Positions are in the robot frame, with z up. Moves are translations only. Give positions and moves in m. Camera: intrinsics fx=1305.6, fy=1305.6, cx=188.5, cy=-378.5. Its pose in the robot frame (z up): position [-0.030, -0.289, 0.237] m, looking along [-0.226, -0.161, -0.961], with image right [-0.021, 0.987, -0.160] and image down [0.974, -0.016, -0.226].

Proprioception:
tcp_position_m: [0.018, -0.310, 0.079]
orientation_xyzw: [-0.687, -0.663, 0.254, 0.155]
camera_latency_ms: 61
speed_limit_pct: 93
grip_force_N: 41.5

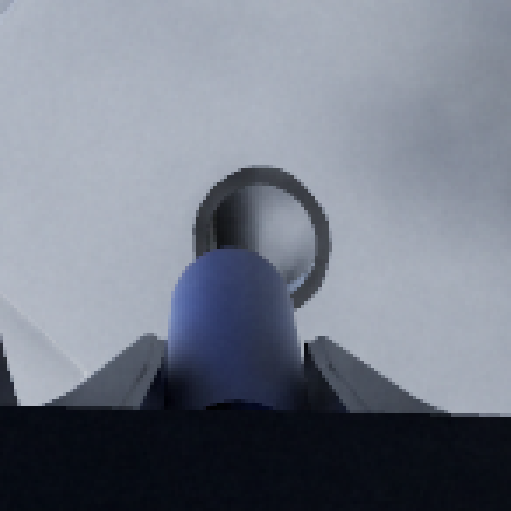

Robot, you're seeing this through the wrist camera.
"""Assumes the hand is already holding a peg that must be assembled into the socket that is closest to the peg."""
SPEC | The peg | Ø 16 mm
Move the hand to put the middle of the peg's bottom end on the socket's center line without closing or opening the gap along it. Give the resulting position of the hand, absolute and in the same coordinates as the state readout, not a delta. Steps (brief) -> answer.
Now at [0.018, -0.310, 0.079]
Move by [-0.001, 0.000, 0.000]
x: 0.018 - 0.001 = 0.017
y: -0.310 + 0.000 = -0.310
z: 0.079 + 0.000 = 0.079
=> [0.017, -0.310, 0.079]
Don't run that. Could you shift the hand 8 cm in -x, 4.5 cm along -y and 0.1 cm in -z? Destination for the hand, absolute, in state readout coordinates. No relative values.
[-0.062, -0.355, 0.078]
